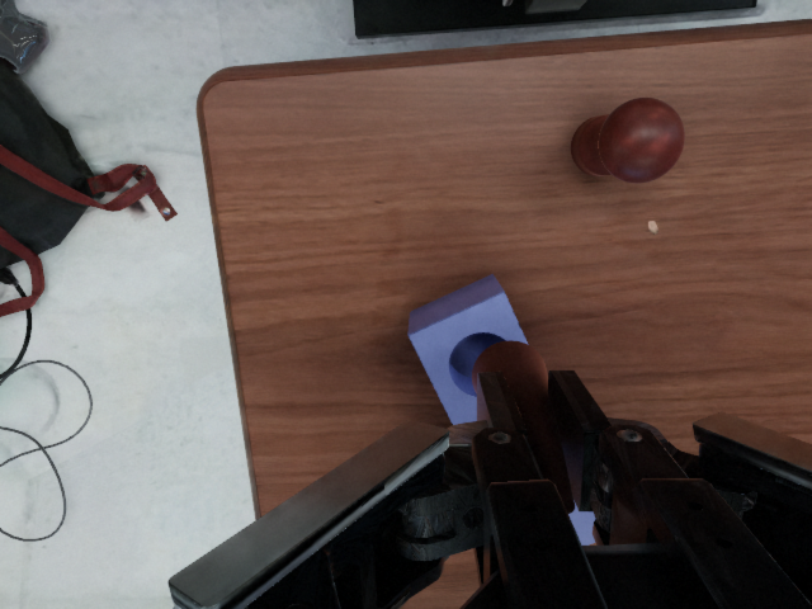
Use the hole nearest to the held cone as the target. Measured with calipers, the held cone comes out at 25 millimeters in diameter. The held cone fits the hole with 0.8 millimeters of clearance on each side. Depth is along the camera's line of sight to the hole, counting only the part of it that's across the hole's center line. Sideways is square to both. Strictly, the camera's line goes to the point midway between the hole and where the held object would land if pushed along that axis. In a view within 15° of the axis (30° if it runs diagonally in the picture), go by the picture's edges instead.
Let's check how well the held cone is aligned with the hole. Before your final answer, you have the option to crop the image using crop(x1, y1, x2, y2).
crop(360, 220, 670, 530)
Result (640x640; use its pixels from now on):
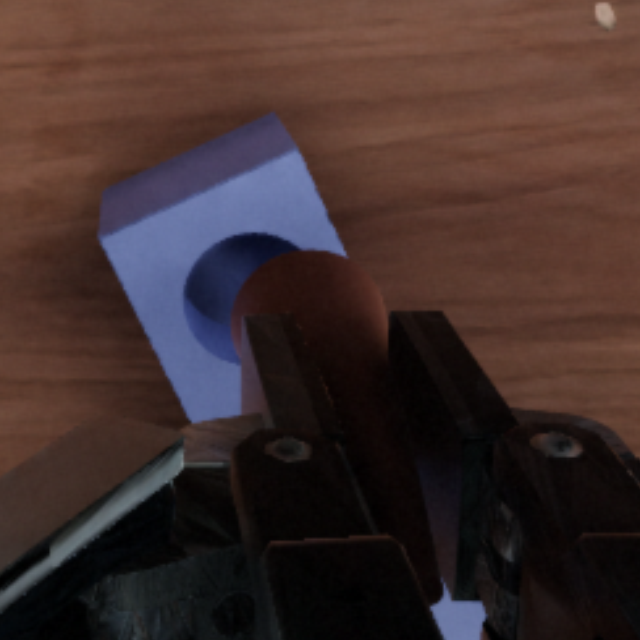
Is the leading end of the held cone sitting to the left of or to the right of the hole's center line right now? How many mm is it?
7.6 mm right
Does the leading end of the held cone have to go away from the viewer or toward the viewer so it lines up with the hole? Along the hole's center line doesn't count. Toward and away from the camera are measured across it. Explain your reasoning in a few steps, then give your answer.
Leading end at (307, 323), hole at (253, 300)
Gap along the axis ≈ 32.0 mm
Pushed straight in, it lands at (283, 263)
Its miss has a component of 25.1 px toward the viewer
Scale that way ≈ 5.06 px/mm
Offset = 25.1 / 5.06 = 5.0 mm
So: away
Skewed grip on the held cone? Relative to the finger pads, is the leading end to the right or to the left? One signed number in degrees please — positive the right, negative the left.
0
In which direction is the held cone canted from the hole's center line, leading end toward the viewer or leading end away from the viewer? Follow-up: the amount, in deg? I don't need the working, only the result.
1 degree toward
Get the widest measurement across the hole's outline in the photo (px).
141
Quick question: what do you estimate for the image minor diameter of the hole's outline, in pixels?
132
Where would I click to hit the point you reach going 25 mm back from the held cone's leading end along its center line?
(335, 386)
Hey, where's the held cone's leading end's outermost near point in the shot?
(283, 253)
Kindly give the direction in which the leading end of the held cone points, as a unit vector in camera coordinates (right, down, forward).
[0.01, -0.24, 0.97]
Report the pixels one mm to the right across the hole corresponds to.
5.3
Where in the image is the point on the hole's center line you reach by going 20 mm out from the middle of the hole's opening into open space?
(264, 338)
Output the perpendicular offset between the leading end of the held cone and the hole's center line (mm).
9.0
